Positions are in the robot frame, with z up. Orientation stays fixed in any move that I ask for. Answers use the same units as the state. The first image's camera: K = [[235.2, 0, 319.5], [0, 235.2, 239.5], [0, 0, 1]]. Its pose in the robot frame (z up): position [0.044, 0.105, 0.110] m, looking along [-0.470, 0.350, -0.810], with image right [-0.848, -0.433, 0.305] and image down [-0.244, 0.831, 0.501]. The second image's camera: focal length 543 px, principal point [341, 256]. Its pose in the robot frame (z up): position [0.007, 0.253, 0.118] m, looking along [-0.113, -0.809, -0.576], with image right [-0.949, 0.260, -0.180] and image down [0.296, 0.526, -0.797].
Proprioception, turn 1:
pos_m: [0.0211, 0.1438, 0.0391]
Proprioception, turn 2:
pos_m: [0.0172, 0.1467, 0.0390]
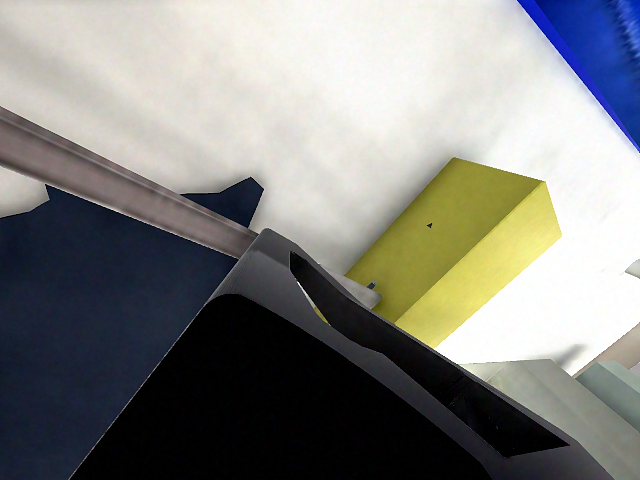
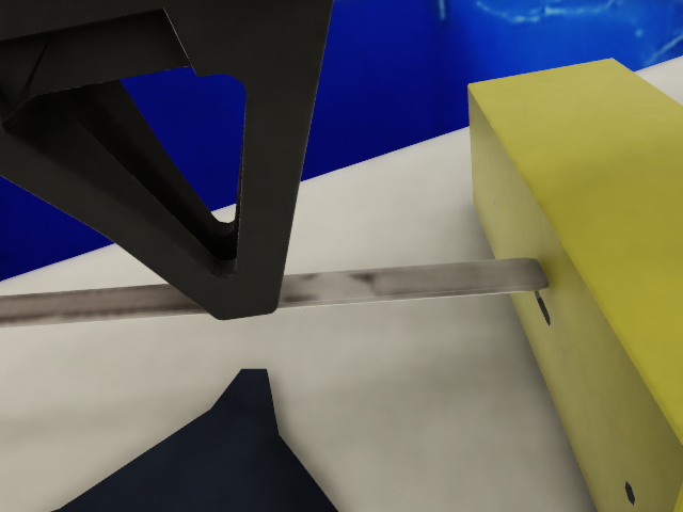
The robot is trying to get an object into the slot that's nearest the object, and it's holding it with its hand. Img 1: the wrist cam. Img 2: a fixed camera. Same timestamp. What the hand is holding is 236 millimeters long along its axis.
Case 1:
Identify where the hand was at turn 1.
[0.0211, 0.1438, 0.0391]

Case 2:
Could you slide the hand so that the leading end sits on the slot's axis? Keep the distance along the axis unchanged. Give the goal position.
[0.0172, 0.1465, 0.0287]
